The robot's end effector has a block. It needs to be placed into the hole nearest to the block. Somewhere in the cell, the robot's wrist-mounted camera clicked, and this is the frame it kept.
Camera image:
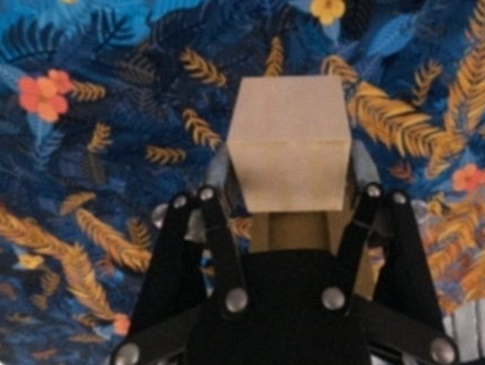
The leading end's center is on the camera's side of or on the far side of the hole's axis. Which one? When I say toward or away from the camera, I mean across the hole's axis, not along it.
camera's side

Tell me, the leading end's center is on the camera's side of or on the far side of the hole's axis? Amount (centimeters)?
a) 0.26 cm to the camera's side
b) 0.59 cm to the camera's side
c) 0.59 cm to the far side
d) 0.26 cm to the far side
b
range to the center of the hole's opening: 27.8 cm
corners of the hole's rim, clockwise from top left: [268, 209], [327, 207], [333, 263], [265, 266]
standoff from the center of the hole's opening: 9.43 cm
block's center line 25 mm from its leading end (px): [293, 151]

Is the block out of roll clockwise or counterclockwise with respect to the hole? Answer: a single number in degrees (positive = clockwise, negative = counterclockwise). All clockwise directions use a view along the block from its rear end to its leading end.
2
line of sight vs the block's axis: 41 degrees

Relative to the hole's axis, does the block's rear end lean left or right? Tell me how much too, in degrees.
0 degrees
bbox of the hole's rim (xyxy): [265, 207, 333, 266]

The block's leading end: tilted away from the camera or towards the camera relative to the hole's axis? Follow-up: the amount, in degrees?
0 degrees
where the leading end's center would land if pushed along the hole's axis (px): [299, 240]
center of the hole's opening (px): [298, 234]

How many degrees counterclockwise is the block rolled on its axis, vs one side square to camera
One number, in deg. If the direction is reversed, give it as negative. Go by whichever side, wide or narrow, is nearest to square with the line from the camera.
-4
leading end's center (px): [295, 176]
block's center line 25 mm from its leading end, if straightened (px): [293, 151]
